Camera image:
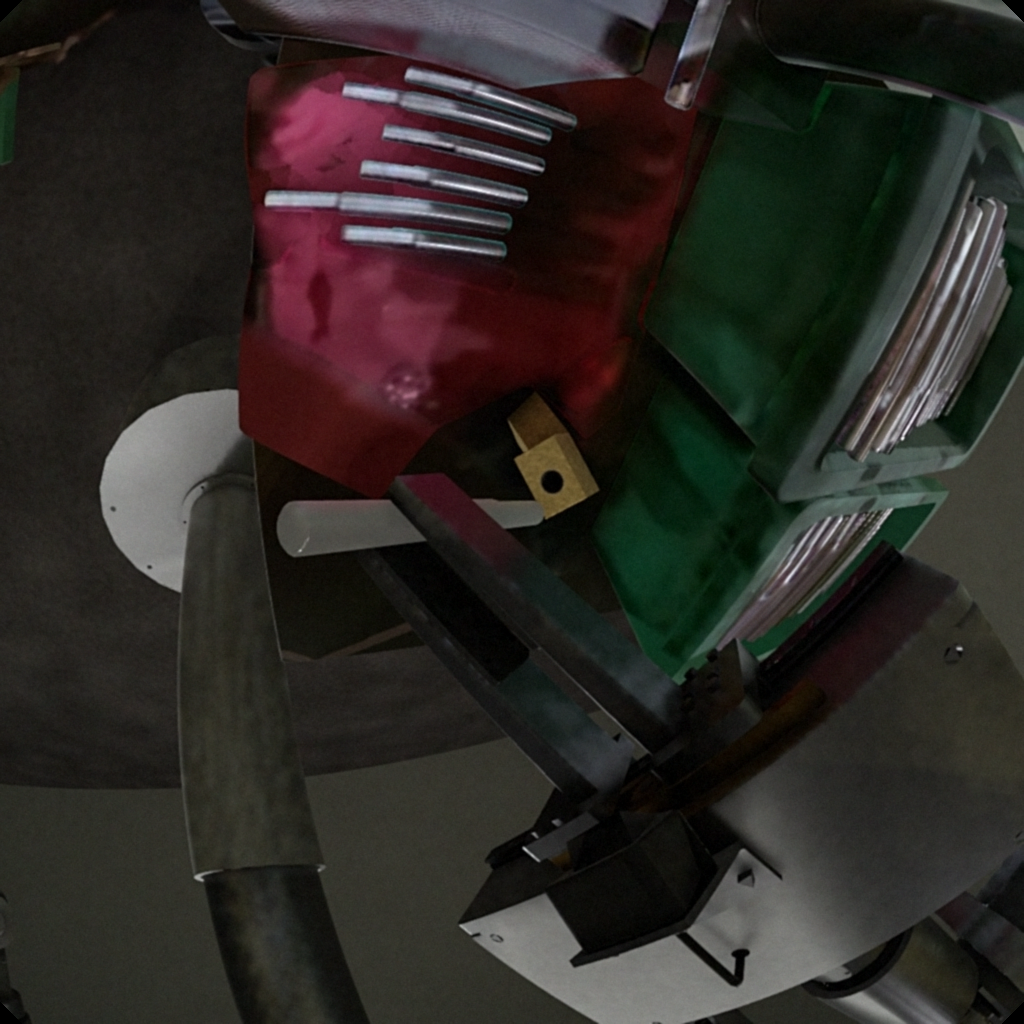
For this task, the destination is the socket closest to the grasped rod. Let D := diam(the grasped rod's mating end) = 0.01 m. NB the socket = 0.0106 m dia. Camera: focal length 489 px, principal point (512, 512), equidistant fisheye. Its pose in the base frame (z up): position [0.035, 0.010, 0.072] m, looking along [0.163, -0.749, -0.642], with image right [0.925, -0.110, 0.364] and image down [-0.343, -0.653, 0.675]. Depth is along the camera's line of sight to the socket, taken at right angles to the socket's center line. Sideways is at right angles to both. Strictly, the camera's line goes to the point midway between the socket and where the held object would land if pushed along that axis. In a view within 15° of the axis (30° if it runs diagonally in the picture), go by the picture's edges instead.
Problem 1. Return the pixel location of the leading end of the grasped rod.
(534, 512)

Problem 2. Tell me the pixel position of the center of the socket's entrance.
(552, 482)

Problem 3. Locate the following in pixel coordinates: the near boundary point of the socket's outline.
(561, 477)

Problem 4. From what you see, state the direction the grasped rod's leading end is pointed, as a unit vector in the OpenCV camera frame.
[0.44, -0.03, 0.90]

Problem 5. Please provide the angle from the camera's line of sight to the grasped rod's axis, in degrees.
24

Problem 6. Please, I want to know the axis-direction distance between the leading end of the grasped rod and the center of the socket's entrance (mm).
25.9

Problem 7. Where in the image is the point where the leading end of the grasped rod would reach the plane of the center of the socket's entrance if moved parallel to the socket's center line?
(555, 502)

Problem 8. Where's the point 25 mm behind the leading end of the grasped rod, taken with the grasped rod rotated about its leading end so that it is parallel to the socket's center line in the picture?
(508, 525)

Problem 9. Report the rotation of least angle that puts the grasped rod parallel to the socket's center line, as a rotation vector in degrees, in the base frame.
[7, 3, 5]

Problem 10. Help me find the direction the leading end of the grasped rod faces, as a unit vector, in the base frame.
[0.57, -0.70, -0.43]
